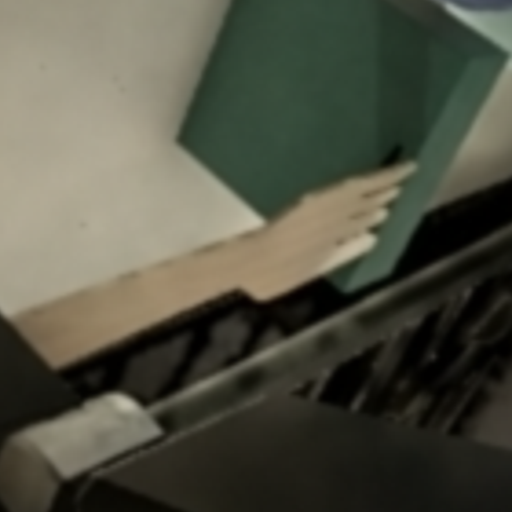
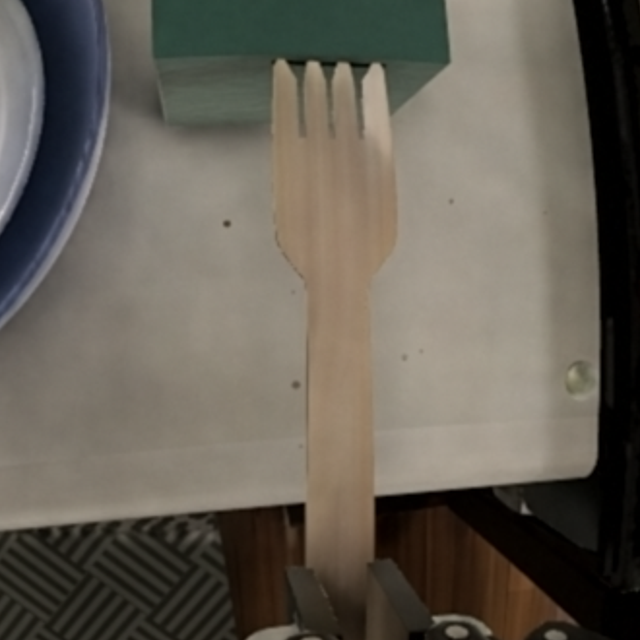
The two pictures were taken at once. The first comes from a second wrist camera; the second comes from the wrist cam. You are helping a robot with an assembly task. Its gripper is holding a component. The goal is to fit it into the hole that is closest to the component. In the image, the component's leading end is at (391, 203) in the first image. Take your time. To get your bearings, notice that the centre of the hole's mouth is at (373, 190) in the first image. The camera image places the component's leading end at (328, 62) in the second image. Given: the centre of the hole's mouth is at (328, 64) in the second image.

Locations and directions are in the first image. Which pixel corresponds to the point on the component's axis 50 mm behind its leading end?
(264, 253)

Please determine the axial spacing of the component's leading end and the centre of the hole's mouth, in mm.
1.8 mm

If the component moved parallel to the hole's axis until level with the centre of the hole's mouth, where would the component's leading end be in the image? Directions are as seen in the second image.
(327, 55)

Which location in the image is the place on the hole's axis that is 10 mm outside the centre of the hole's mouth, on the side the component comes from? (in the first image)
(349, 197)

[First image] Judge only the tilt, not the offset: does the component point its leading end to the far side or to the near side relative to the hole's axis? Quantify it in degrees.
far side, 2°

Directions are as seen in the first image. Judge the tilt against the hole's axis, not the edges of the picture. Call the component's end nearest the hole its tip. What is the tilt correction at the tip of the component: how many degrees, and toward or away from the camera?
2° toward the camera

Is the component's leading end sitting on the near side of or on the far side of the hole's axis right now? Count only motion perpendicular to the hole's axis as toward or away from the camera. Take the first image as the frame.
near side

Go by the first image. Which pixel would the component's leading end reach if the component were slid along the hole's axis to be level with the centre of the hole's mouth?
(395, 201)

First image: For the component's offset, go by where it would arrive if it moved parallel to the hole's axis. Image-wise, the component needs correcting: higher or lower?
Higher

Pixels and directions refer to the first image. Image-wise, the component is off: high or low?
Low

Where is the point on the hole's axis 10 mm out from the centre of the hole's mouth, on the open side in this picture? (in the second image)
(331, 101)

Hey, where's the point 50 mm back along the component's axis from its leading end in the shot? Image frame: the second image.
(337, 266)

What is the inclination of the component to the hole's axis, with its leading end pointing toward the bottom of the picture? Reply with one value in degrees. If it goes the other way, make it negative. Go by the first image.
-2

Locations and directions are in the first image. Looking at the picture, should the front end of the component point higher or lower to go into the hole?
lower

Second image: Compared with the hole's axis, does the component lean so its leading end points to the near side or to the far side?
far side

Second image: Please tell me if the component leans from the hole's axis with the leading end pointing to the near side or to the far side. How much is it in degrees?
far side, 3°
